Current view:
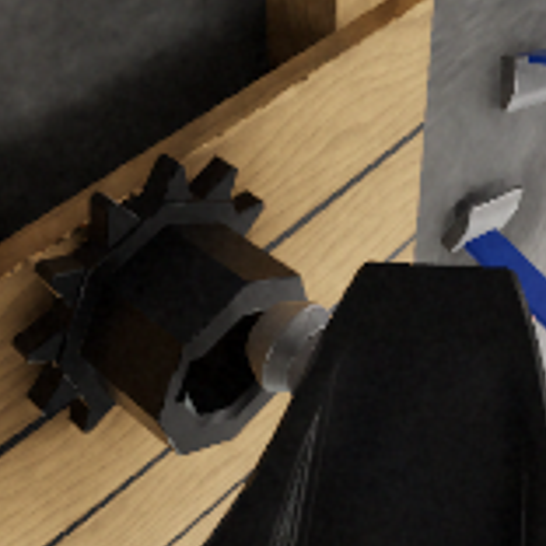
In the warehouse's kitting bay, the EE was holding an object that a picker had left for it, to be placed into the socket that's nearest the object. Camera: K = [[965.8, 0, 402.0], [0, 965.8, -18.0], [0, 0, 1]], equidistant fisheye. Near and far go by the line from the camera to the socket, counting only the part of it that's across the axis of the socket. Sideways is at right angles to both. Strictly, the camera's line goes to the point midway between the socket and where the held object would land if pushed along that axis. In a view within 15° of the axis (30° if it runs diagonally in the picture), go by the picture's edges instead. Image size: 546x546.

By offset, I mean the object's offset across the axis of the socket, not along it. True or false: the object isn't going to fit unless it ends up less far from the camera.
False
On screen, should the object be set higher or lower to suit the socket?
lower
